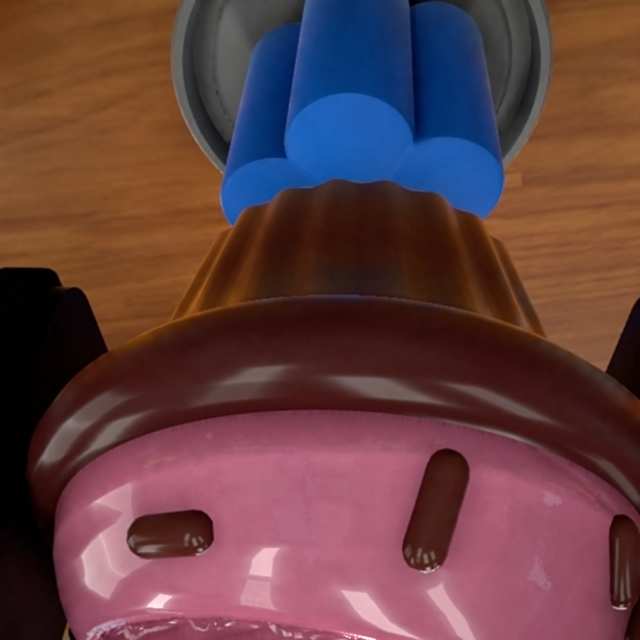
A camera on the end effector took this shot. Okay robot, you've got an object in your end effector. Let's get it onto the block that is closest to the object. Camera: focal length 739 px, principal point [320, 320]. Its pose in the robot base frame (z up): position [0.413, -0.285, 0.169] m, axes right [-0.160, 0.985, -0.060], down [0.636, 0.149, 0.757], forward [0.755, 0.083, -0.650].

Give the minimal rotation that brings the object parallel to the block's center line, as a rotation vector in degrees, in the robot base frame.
[0, 0, 0]
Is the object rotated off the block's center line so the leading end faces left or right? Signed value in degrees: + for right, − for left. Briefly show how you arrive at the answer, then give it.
Leading end at [358, 297]
30 mm back along its center line: [345, 574]
If it were straight, that would be at [348, 574]
The difference has a component of 2.6 px left
At about 12.53 px/mm, that's 2.6 / 12.53 = 0.2 mm
Its rear end leans asin(0.2 / 30) = 0° that way
=> 0
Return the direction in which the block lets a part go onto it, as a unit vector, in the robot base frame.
[0.00, 0.00, -1.00]
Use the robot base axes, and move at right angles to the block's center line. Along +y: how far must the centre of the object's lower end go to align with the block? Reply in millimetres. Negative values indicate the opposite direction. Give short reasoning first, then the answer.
Move right ≈ 0.1 mm, along [-0.18, 0.98, 0.00]
Move to the far side ≈ 9.4 mm, along [0.98, 0.18, 0.00]
y: 0.1 × 0.98 + 9.4 × 0.18 = 1.8 mm
=> 1.8
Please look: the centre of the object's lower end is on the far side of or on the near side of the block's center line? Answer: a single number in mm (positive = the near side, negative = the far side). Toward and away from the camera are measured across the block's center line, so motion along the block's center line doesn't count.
9.4
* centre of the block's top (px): [361, 218]
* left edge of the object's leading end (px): [202, 291]
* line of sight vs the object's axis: 48 degrees
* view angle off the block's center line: 41 degrees
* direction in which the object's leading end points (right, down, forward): [0.07, -0.76, 0.65]
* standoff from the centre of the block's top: 23.1 mm
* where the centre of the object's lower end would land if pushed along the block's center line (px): [362, 162]
